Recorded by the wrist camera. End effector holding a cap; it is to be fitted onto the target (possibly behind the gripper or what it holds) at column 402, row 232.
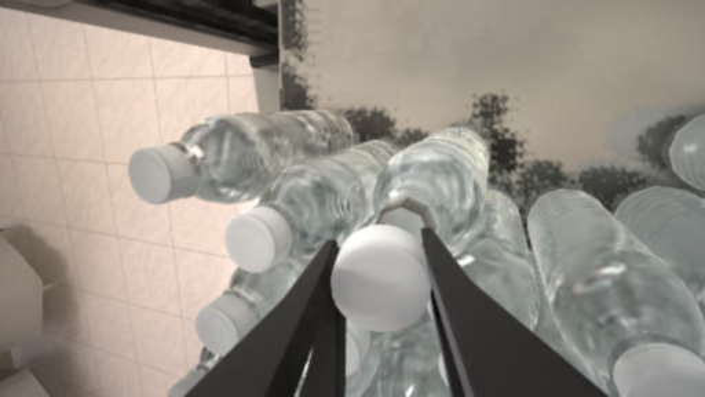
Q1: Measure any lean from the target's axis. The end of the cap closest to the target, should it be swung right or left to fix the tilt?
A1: It should be swung right.
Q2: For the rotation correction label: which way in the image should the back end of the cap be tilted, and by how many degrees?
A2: Left, 13°
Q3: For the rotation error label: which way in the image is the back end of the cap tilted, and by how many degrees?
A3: Right, 13°
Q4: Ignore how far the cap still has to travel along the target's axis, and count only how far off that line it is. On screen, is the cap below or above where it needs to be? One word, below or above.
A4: below
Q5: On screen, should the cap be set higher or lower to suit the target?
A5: higher
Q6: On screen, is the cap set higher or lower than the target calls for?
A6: lower
